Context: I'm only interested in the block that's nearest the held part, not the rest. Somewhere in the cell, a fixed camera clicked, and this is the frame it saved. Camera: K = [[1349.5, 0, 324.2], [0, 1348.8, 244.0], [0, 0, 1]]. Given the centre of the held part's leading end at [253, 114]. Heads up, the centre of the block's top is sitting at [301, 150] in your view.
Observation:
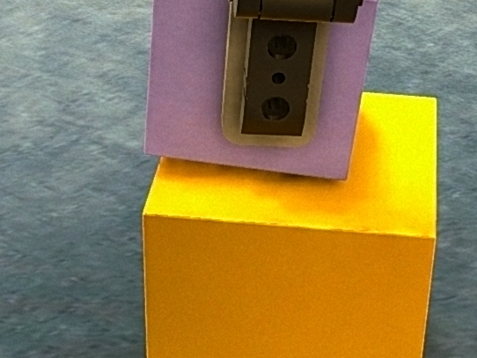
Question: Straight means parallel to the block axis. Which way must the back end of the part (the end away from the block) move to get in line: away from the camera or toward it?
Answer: Away from the camera
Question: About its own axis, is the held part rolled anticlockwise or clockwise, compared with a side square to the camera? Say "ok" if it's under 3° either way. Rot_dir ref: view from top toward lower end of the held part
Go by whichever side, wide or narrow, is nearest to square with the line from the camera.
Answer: ok
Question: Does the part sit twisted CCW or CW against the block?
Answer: It sits twisted 2° CCW.
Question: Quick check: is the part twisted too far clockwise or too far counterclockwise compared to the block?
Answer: counterclockwise
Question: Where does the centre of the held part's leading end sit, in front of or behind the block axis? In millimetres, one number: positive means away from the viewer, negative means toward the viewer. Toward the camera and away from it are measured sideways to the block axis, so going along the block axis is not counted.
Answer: 7.9
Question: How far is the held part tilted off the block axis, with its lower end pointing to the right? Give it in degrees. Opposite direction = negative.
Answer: -5
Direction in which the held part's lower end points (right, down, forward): [-0.13, 0.78, 0.61]
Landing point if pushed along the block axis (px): [253, 133]
